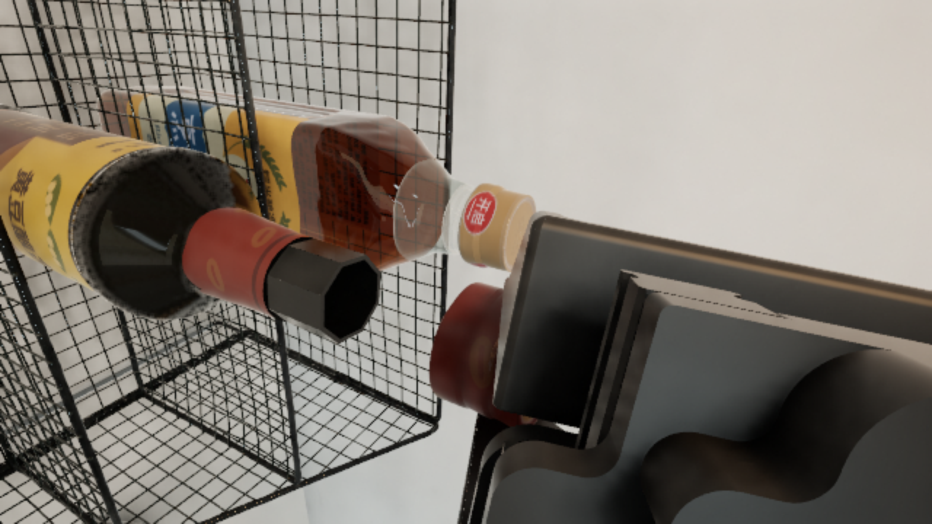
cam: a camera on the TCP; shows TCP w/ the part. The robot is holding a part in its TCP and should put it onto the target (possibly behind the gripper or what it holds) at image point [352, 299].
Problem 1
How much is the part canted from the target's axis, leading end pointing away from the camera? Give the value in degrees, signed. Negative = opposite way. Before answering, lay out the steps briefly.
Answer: If it were straight, the part would be seen about 67° from end-on
It's seen about 66° from end-on
Its back end leans 67 - 66 = 1° towards the camera, so its leading end points away from the camera
Answer: 1
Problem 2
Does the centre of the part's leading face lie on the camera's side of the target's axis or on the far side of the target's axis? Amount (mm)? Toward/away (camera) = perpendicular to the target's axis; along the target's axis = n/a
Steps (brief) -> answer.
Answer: Leading end at (458, 338), target at (352, 299)
Gap along the axis ≈ 34.7 mm
Pushed straight on, it lands at (357, 301)
Its miss has a component of 4.9 px away from the camera
Scale that way ≈ 2.06 px/mm
Offset = 4.9 / 2.06 = 2.4 mm
Answer: 2.4 mm to the far side
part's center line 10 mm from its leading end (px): (492, 350)
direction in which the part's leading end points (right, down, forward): [-0.86, -0.24, 0.44]
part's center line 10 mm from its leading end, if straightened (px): (492, 350)
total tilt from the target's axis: 1°
